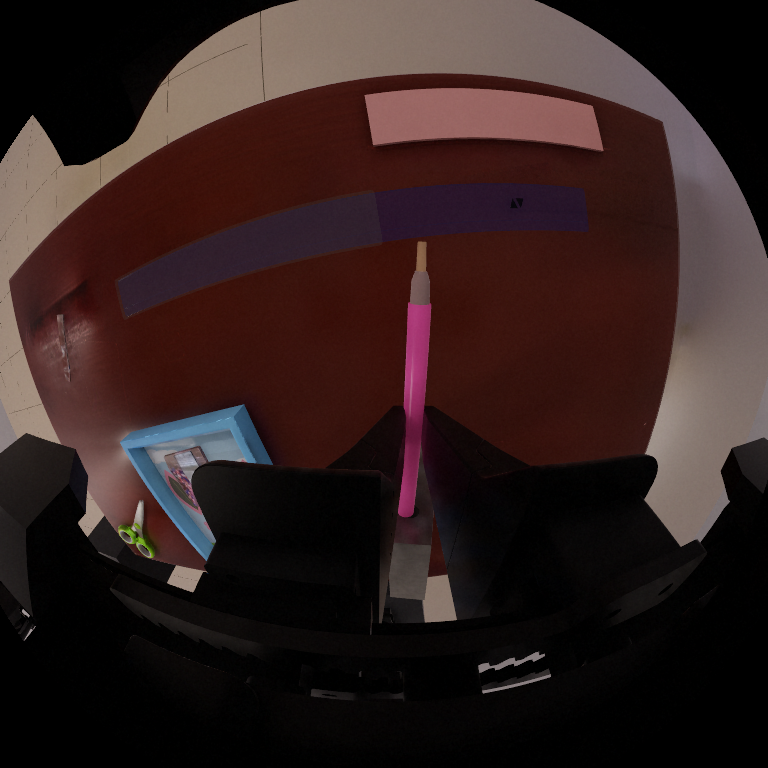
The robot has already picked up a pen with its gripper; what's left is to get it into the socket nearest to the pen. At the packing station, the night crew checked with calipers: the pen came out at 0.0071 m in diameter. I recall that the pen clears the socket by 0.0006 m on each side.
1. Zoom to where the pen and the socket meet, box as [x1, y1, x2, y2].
[370, 460, 470, 560]
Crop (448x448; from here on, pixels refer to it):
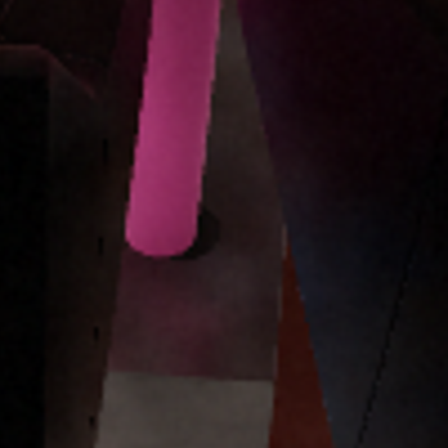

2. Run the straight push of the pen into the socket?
No. Tilt the pen's tail end 3° to the left, pivoting on its leading end. Move the pen 0.002 m to the right and 0.002 m further from the camera. Then push it straight in.
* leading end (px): [159, 230]
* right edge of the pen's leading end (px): [195, 231]
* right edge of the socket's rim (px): [221, 231]
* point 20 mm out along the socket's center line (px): [182, 86]
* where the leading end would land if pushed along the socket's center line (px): [159, 244]
